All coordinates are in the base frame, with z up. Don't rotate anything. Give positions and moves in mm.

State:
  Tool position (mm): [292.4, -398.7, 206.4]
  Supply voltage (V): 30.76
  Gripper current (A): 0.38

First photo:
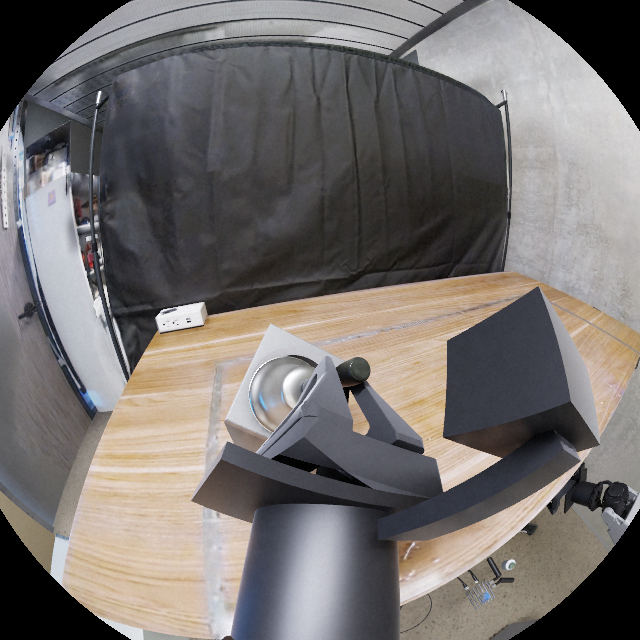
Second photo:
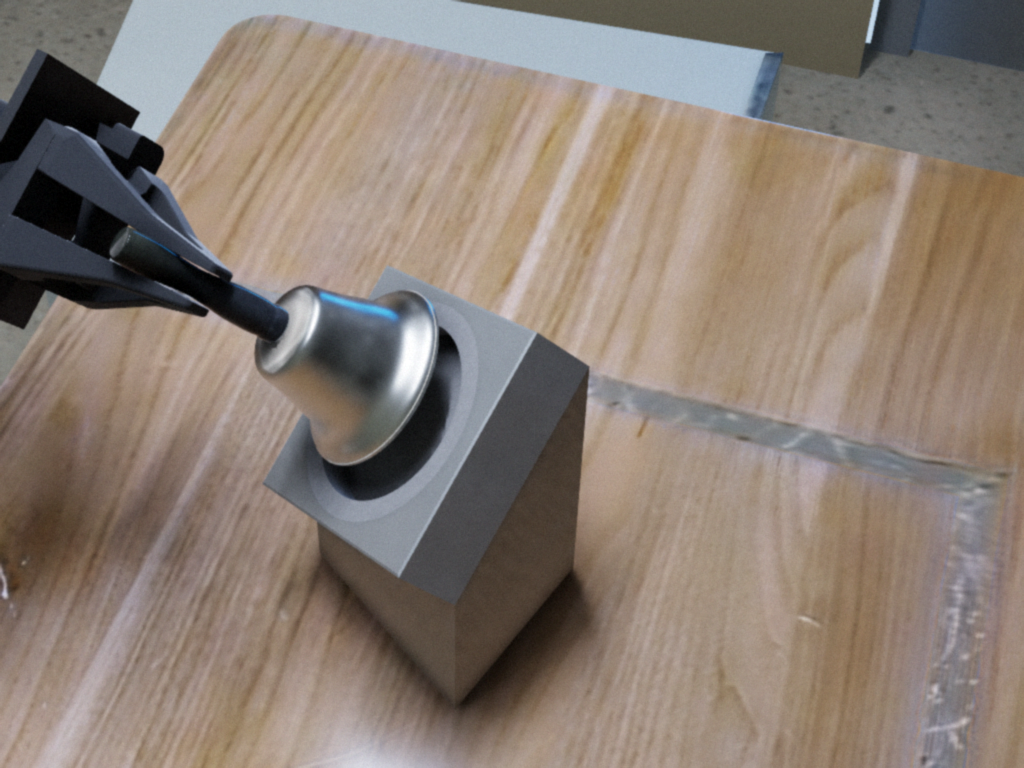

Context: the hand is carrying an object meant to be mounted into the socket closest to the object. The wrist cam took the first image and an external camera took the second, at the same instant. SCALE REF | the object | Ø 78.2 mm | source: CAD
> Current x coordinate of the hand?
292.4 mm
